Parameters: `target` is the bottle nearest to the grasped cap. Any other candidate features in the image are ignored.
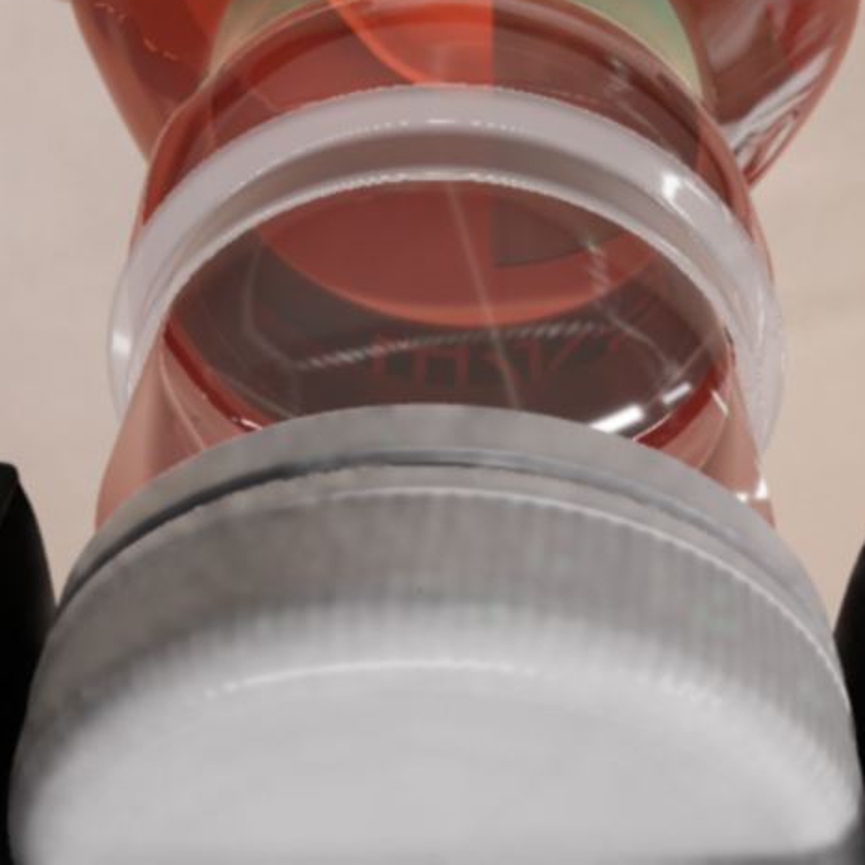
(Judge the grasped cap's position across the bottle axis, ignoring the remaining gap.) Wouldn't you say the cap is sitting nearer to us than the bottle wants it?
No
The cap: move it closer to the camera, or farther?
Closer
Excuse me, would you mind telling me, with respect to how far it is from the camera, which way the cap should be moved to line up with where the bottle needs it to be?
Nearer the camera
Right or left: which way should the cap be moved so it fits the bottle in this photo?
left
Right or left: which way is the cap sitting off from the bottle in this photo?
right
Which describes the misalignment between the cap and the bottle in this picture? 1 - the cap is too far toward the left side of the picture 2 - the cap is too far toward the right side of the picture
2
